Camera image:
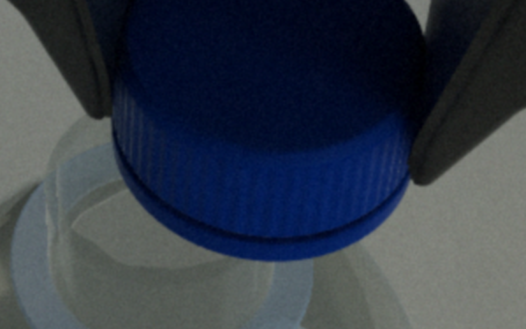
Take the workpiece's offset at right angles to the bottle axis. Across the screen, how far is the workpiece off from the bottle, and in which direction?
9.7 mm to the right
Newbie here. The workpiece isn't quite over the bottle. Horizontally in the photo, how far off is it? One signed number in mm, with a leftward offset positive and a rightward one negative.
-9.7 mm
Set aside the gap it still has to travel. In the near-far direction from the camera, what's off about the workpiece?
It's too far from the camera.
